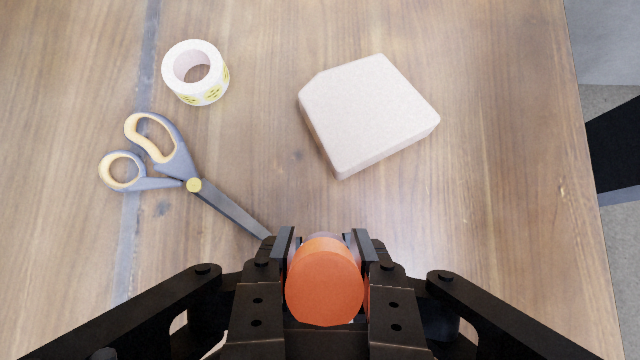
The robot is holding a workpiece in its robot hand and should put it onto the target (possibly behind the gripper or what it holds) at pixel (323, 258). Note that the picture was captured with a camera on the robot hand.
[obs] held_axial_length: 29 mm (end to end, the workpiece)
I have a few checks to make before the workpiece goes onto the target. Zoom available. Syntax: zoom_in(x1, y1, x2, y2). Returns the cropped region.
zoom_in(260, 210, 390, 340)
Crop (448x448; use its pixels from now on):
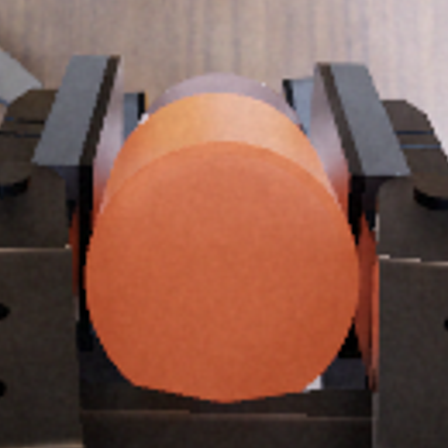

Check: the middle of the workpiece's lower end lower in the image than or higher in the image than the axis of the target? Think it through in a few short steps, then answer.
Leading end at (217, 204), target at (220, 166)
Gap along the axis ≈ 7.9 mm
Pushed straight on, it lands at (217, 201)
Its miss has a component of 35.7 px down in the image
Scale that way ≈ 8.04 px/mm
Offset = 35.7 / 8.04 = 4.4 mm
Final answer: Lower

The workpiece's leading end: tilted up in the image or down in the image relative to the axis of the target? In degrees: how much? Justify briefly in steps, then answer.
Leading end at (217, 204)
20 mm back along its center line: (220, 254)
If it were straight, that would be at (216, 212)
The difference has a component of 42.9 px down in the image
At about 10.02 px/mm, that's 42.9 / 10.02 = 4.3 mm
Its tail end leans asin(4.3 / 20) = 12° that way, so its leading end points up in the image
Final answer: 12° up

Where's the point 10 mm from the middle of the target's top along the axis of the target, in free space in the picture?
(220, 166)
